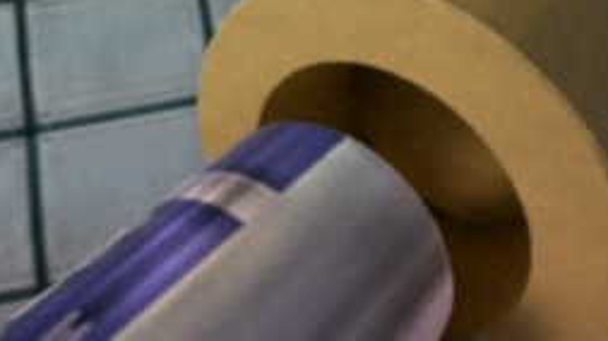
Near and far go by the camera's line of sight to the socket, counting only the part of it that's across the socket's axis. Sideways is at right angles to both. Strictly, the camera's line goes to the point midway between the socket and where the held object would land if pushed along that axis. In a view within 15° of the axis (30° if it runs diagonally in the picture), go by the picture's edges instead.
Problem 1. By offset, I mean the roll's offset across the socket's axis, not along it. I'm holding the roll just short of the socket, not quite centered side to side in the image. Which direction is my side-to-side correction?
Rightward.

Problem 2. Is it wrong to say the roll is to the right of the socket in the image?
Yes

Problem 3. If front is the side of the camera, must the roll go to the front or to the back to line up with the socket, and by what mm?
To the front, 9.2 mm.

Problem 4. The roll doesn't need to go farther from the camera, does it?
No, it doesn't.
